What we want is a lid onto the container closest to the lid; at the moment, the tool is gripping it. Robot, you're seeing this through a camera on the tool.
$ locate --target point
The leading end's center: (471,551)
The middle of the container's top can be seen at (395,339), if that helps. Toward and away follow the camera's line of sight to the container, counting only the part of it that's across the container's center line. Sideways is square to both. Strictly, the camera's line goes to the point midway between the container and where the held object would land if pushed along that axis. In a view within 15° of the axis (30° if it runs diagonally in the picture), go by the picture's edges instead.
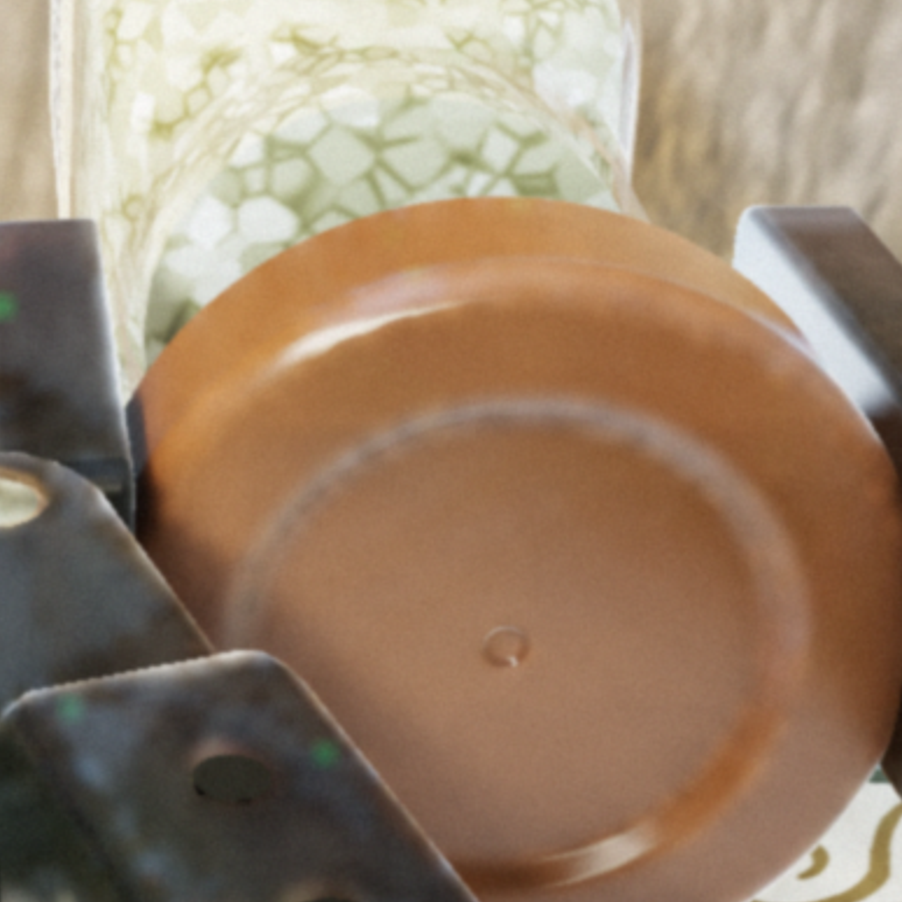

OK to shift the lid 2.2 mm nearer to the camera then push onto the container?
Yes. It's already straight, so go ahead.

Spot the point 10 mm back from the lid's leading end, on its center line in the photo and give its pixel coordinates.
(503,638)

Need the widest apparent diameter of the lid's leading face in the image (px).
781

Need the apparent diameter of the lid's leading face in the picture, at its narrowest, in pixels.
675

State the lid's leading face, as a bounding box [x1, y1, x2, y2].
[87, 193, 862, 874]

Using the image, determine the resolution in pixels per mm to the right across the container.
15.0

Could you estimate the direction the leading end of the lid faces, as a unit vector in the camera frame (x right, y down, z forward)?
[0.03, -0.34, 0.94]

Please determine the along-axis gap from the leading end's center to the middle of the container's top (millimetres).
25.5

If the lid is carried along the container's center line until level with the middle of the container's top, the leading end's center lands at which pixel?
(401,368)
